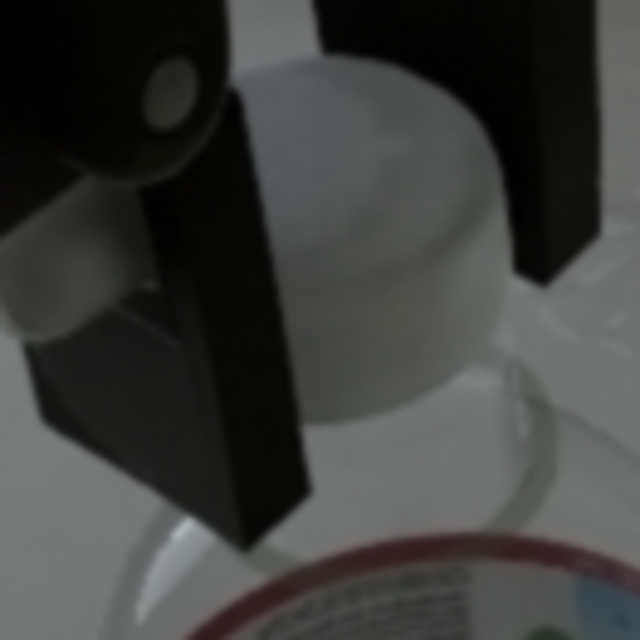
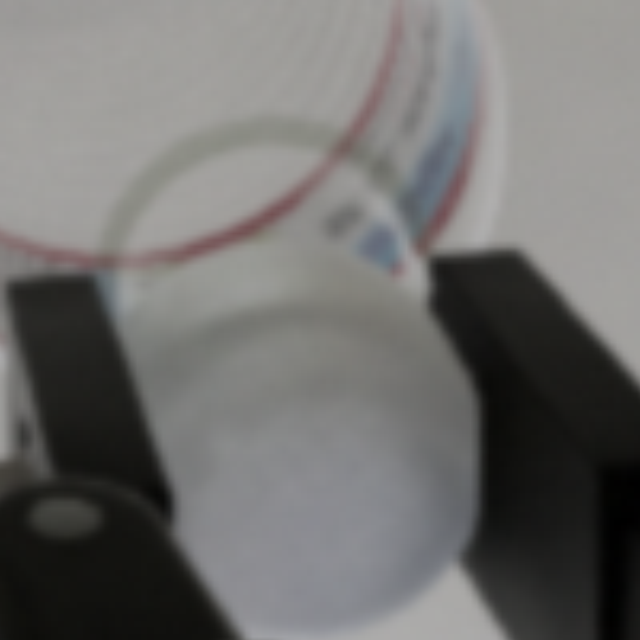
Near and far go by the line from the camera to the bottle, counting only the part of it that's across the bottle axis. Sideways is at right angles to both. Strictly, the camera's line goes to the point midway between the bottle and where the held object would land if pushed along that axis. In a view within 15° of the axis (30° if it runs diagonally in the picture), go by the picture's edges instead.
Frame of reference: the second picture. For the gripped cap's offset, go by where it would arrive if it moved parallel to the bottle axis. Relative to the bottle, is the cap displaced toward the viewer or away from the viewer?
Away from the viewer
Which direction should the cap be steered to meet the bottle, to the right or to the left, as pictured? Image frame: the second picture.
It should be steered to the right.
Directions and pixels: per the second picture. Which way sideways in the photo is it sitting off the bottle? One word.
left
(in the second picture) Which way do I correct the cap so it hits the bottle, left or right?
right
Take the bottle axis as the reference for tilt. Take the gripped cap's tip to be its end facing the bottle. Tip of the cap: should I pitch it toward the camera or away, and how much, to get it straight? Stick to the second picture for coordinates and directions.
Toward, 2°
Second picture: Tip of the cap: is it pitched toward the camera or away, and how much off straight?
Away, 2°
